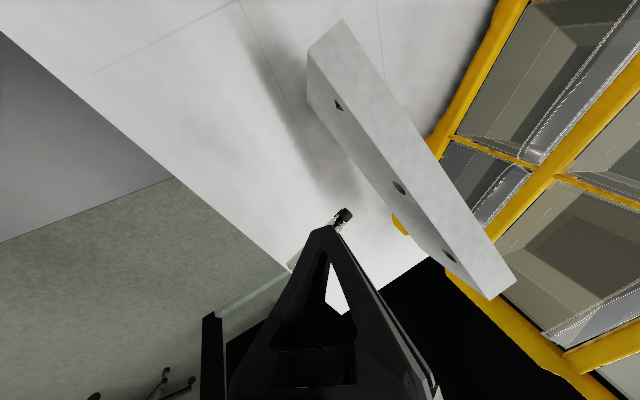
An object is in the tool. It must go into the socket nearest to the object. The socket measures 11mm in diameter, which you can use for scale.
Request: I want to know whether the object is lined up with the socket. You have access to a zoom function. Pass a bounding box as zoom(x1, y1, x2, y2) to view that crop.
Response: zoom(320, 120, 450, 250)
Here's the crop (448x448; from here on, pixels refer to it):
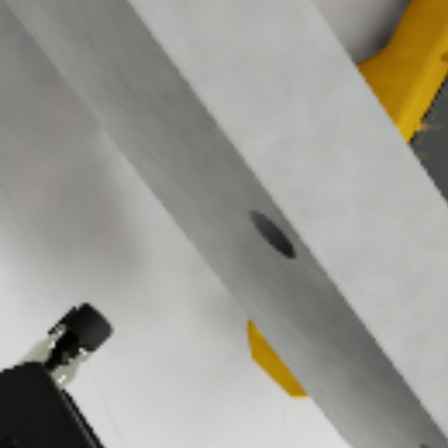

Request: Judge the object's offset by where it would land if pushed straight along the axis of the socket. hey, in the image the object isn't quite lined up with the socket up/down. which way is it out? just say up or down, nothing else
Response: up

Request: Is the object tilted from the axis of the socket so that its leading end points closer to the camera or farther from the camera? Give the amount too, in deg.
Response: 7.7° farther

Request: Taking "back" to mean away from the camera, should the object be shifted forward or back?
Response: forward

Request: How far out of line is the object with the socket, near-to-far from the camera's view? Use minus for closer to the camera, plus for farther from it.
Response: +4.2 mm

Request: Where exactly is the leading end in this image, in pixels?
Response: (100, 316)

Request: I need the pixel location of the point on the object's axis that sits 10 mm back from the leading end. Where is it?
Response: (61, 354)

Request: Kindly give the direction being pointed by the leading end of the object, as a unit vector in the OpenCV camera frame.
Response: [0.72, -0.69, 0.08]

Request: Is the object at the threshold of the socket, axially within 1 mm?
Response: no

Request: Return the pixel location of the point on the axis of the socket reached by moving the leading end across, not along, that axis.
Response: (128, 349)

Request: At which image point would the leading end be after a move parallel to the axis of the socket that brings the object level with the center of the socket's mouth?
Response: (236, 205)

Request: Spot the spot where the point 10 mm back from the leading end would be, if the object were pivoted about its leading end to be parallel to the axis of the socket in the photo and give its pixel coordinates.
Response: (58, 350)
